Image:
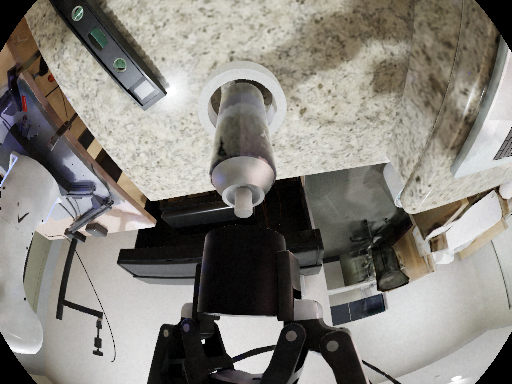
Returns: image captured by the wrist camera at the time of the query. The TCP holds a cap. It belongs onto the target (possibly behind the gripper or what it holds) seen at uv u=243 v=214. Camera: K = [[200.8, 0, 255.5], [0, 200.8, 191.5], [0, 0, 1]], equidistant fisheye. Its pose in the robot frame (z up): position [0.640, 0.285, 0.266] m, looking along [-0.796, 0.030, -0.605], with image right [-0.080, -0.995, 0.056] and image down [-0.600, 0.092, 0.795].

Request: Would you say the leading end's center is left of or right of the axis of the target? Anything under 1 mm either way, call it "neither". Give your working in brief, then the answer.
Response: Leading end at (245, 242), target at (243, 214)
Gap along the axis ≈ 17.7 mm
Pushed straight on, it lands at (244, 218)
Its miss has a component of 0.6 px right
Scale that way ≈ 1.48 px/mm
Offset = 0.6 / 1.48 = 0.4 mm
Answer: neither

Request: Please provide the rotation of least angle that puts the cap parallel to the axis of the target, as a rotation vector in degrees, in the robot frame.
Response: [4, 0, 0]

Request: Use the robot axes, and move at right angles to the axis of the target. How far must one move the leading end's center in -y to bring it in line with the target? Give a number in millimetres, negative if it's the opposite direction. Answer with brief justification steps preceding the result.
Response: Move right ≈ -0.4 mm, along [-0.12, -0.99, 0.00]
Move away from the camera ≈ -6.5 mm, along [-0.99, 0.12, 0.00]
y: -0.4 × -0.99 + -6.5 × 0.12 = -0.4 mm
Answer: 0.4

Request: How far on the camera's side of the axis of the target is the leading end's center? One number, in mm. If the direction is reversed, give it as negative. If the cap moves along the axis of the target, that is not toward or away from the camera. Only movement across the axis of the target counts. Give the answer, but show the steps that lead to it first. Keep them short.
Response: Leading end at (245, 242), target at (243, 214)
Gap along the axis ≈ 17.7 mm
Pushed straight on, it lands at (244, 218)
Its miss has a component of 4.8 px away from the camera
Scale that way ≈ 0.75 px/mm
Offset = 4.8 / 0.75 = 6.4 mm
Answer: -6.4

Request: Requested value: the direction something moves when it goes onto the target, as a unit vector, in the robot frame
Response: [0.00, 0.00, -1.00]

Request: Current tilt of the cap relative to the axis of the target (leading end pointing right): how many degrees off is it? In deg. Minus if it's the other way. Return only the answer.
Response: 4

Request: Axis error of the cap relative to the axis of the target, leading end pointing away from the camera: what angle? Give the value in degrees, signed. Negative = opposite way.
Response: -1

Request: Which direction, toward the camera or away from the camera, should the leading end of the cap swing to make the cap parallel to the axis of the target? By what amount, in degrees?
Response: Away, 1°
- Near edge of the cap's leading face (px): (244, 224)
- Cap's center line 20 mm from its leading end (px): (243, 272)
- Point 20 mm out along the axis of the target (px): (244, 242)
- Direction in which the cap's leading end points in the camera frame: [0.01, -0.80, 0.60]
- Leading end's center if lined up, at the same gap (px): (244, 238)
